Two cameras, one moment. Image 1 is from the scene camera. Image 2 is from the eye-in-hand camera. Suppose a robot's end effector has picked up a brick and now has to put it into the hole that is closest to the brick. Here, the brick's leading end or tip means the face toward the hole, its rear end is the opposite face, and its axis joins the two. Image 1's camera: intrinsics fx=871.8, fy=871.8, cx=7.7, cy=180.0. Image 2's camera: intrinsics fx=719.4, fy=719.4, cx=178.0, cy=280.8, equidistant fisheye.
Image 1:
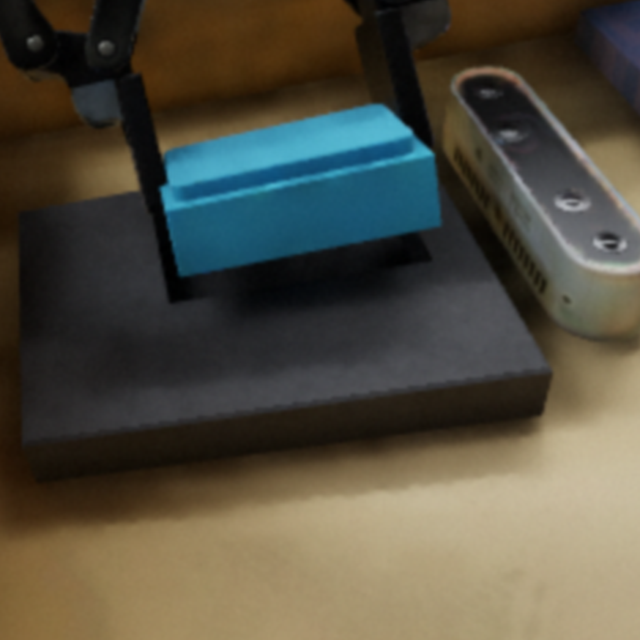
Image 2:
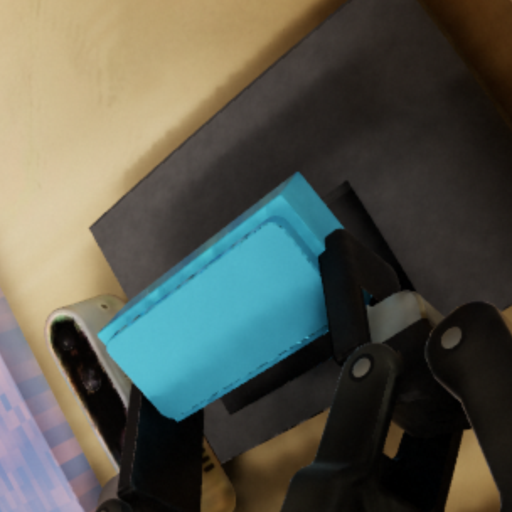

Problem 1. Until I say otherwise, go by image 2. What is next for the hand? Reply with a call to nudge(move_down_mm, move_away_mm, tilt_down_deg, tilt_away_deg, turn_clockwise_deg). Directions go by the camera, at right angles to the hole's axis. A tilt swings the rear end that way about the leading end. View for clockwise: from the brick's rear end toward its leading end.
nudge(8.3, -3.2, -18, 6, 0)
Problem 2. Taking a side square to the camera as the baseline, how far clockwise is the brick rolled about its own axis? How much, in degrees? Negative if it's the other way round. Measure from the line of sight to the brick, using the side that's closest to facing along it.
19
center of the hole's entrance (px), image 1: (281, 235)
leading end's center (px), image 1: (293, 225)
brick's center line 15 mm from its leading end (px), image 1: (284, 174)
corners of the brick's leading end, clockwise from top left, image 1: (168, 225), (397, 177), (442, 226), (179, 277)
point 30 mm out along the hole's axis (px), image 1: (276, 153)
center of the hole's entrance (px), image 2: (285, 306)
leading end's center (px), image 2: (244, 288)
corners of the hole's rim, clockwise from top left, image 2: (169, 309), (346, 179), (423, 302), (230, 415)
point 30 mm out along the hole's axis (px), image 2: (229, 329)
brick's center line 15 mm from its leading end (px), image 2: (227, 314)
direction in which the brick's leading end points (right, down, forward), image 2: [0.35, -0.40, 0.85]
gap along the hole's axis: 11.7 mm
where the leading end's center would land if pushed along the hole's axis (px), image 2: (265, 282)
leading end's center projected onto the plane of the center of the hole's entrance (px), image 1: (294, 256)
